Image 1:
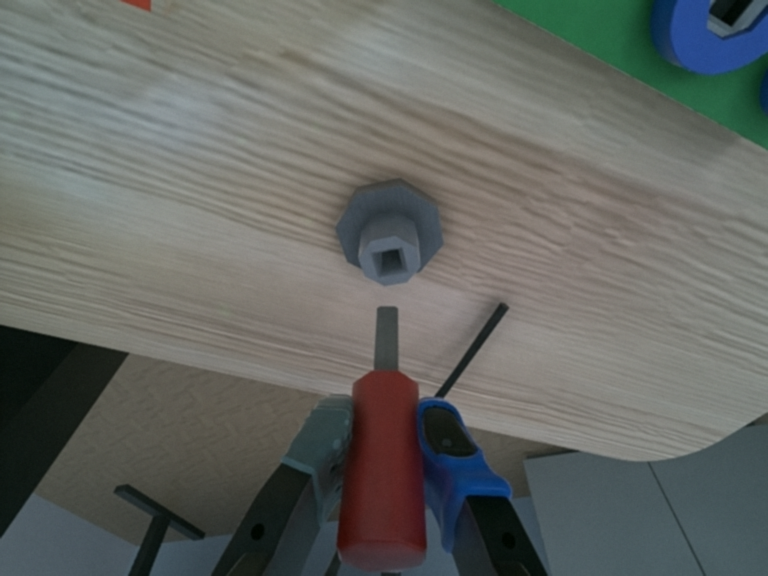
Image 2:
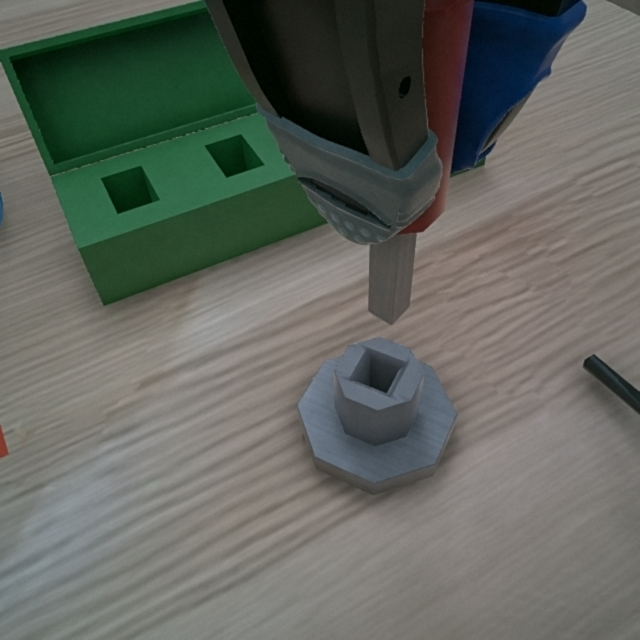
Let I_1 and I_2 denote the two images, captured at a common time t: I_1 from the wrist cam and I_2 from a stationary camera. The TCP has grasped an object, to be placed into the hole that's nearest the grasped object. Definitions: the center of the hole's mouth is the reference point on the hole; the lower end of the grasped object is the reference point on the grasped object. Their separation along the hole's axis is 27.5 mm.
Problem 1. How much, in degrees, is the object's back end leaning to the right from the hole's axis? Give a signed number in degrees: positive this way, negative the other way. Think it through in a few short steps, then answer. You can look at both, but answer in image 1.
Leading end at [387, 311]
50 mm back along its center line: [384, 438]
If it were straight, that would be at [385, 439]
The difference has a component of 0.7 px to the left
At about 3.75 px/mm, that's 0.7 / 3.75 = 0.2 mm
Its back end leans asin(0.2 / 50) = 0° that way
Answer: 0
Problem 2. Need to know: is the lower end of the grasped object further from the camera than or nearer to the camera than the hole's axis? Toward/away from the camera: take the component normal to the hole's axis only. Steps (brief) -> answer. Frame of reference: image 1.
Image 1: leading end at [387, 311], hole at [389, 262]
Image 2: leading end at [388, 313], hole at [378, 371]
Let g be the gap along the axis, d the offset away from image 1's camera, and s the offset to the right in image 1
s ≈ -0.4 mm
In image 1 it looks 17.8 mm out along the axis: 0.59 g + 0.81 d = 17.8
In image 2 it looks 14.6 mm out along the axis: 0.58 g - 0.46 d + 0.67 s = 14.6
Solving: g = 27.3 mm, d = 2.1 mm
Answer: Further
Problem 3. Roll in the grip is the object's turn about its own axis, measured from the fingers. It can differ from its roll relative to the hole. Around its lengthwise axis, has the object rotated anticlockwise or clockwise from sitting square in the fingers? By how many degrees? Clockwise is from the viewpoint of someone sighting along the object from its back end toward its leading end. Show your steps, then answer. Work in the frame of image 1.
Across its leading end, its midline runs from [377, 311] to [397, 311]
Square in the fingers, that would run from [377, 311] to [397, 312]
So it's rolled about 2° anticlockwise
Answer: Anticlockwise, 2°
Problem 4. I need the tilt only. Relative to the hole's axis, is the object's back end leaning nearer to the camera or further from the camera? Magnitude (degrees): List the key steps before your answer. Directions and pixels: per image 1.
If it were straight, the object would be seen about 43° from end-on
It's seen about 42° from end-on
Its back end leans 43 - 42 = 1° nearer to the camera, so its leading end points further from the camera
Answer: Nearer, 1°
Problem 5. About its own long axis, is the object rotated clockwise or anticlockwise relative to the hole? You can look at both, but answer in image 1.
Clockwise
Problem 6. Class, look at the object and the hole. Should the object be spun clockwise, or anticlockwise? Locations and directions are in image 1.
anticlockwise
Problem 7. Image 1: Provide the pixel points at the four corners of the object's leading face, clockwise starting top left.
[377, 304], [397, 304], [397, 319], [378, 319]
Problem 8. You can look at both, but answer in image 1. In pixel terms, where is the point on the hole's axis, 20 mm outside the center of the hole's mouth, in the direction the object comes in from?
[389, 294]
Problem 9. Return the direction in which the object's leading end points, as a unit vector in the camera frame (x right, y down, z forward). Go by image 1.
[0.02, -0.63, 0.78]
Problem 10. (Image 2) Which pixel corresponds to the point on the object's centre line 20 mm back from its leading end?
[392, 255]
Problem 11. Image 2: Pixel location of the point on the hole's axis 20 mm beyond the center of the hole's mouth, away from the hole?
[381, 327]
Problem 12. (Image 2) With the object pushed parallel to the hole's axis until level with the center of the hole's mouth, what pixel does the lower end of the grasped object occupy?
[383, 376]
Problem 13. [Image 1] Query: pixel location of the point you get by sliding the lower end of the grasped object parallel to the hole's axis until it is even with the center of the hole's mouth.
[388, 266]
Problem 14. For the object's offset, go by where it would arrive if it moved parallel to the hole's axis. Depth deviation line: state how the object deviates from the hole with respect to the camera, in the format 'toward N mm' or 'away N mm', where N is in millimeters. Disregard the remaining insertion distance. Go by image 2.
toward 1.5 mm
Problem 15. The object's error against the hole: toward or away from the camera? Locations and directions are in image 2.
Toward
